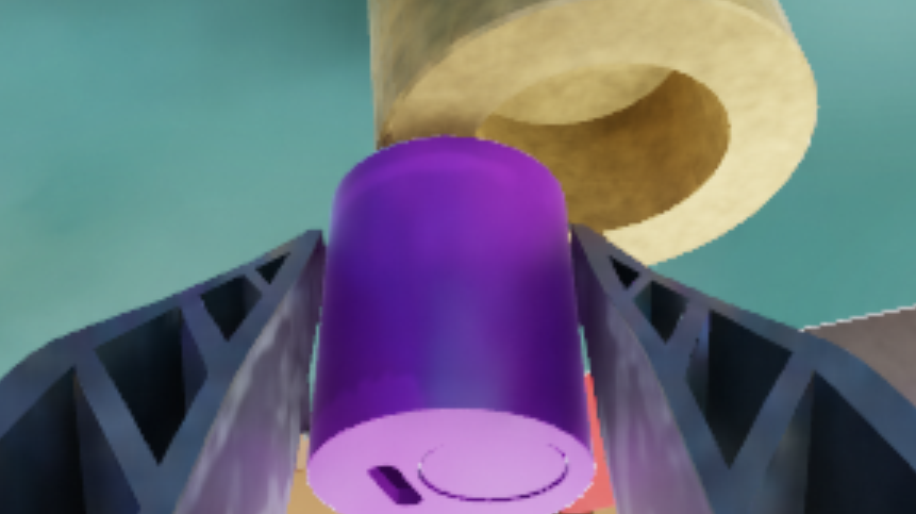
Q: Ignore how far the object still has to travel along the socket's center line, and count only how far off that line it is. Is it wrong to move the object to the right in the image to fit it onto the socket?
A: No
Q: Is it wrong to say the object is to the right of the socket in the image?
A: Yes
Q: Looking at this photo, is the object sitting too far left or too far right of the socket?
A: It's sitting too far left.
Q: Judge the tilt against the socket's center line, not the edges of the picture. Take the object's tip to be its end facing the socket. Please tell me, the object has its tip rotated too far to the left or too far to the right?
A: Too far to the right.
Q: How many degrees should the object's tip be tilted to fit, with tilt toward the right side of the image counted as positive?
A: -5°
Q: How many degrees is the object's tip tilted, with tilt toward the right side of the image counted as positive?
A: 5°
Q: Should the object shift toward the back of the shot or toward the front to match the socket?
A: Toward the front
